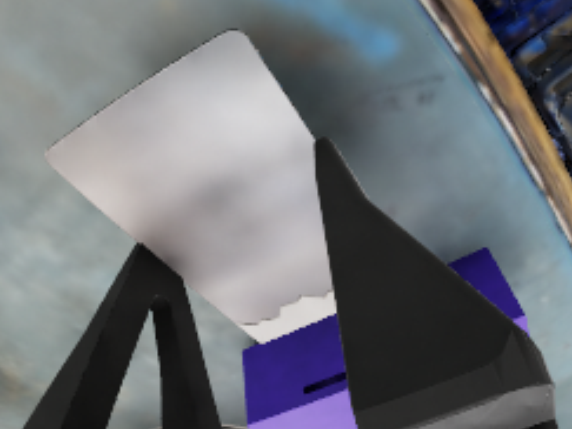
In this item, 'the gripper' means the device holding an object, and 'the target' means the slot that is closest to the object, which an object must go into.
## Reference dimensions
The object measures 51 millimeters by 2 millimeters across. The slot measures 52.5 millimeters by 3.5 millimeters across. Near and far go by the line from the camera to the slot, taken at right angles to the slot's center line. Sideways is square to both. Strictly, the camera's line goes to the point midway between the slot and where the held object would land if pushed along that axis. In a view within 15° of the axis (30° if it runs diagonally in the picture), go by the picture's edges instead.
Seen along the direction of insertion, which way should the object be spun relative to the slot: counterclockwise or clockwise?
It should be spun counterclockwise.
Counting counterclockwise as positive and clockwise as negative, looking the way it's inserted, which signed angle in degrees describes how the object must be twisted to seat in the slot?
2°
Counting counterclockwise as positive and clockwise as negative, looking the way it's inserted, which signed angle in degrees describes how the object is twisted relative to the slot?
-2°
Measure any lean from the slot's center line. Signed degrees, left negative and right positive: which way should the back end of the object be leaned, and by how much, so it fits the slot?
+5°
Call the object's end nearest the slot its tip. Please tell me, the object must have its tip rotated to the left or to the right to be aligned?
To the left.
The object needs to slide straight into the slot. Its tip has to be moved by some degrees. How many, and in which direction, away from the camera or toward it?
6 degrees, toward the camera.
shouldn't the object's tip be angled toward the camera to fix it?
yes
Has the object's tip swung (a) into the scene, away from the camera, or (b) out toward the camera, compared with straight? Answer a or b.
a
